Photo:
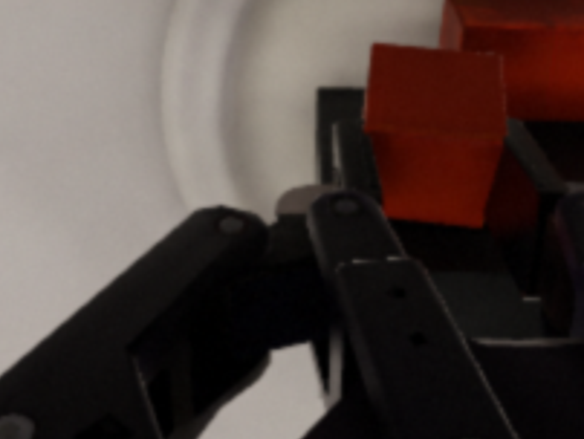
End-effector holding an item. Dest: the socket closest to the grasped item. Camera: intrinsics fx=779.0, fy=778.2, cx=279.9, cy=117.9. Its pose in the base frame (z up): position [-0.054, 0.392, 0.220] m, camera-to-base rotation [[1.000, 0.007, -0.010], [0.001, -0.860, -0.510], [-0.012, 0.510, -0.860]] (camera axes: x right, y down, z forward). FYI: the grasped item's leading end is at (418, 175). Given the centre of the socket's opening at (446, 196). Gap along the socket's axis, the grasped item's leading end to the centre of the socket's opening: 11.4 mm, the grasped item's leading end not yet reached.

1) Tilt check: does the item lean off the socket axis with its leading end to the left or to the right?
Left
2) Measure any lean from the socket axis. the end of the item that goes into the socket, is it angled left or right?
left
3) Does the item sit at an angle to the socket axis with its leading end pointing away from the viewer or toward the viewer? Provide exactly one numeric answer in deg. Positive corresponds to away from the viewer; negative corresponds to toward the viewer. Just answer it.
+15
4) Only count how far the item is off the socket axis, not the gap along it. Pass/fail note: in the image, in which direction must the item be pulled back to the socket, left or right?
Right
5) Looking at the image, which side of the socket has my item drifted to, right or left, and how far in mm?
Left, 7.2 mm
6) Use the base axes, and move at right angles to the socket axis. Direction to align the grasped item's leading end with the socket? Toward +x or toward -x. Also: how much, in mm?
9.0 mm +x
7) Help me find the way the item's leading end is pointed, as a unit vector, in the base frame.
[-0.01, -0.96, -0.27]
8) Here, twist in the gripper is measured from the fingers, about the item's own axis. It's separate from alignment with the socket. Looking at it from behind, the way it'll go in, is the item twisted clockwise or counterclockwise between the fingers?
clockwise
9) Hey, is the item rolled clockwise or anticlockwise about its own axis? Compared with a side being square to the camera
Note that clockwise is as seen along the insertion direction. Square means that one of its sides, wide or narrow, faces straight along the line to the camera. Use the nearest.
Anticlockwise
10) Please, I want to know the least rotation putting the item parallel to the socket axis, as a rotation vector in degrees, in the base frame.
[-15, 0, 0]
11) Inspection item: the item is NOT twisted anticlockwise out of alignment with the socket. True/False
True
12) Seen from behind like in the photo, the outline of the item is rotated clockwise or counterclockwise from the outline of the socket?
clockwise
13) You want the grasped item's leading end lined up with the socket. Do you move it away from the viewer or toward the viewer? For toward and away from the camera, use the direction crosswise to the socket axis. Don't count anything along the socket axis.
Away
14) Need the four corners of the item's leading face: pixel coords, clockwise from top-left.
(361, 126), (477, 138), (482, 229), (353, 215)
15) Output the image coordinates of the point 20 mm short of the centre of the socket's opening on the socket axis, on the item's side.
(455, 129)
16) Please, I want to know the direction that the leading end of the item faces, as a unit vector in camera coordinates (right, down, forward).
[0.00, 0.69, 0.72]
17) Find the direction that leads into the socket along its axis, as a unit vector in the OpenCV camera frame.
[0.00, 0.86, 0.51]
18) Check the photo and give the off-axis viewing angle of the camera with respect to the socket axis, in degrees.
55
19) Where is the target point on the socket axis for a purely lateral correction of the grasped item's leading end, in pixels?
(451, 159)
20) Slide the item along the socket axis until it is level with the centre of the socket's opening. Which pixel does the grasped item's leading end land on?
(414, 213)
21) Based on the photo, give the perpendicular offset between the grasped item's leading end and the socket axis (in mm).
11.5
